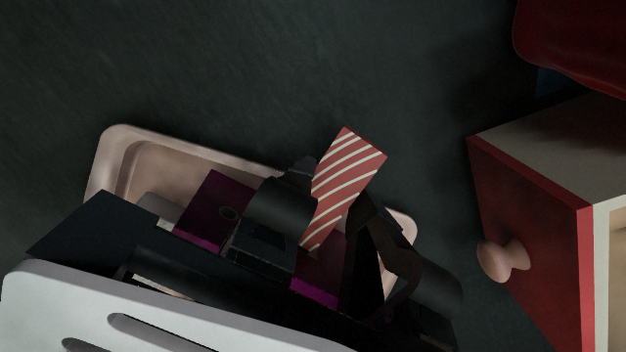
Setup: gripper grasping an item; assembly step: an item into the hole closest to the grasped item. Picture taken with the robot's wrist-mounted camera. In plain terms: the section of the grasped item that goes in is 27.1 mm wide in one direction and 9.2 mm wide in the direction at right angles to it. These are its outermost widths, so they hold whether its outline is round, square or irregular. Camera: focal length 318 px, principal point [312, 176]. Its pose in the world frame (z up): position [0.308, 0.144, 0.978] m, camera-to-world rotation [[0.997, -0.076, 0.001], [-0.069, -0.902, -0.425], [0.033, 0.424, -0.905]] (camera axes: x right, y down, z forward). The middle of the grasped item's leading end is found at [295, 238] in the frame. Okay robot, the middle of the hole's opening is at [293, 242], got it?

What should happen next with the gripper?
Turn the item 12° counterclockwise, as seen from its back end. Shift the item 1 mm to the near side. Then push it straight in.

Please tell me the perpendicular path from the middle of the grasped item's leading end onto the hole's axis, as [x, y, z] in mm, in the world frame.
[0.1, -0.1, 0.9]

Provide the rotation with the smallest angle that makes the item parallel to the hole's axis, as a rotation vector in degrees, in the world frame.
[-1, 0, 1]

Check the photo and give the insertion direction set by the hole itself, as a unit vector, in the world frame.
[-0.57, -0.82, 0.00]

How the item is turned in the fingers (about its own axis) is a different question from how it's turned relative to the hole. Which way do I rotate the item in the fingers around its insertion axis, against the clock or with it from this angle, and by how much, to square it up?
Against the clock, 10°

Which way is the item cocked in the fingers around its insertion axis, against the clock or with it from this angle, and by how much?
With the clock, 10°

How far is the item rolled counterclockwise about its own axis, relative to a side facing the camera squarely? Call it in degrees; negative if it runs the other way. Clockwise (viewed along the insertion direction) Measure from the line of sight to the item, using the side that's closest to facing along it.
8
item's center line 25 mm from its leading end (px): [317, 207]
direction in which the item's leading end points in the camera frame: [-0.52, 0.77, 0.36]

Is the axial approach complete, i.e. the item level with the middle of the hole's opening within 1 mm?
no
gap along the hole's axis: 3 mm
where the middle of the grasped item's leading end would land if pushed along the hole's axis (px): [293, 241]
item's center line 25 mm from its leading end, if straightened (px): [316, 206]
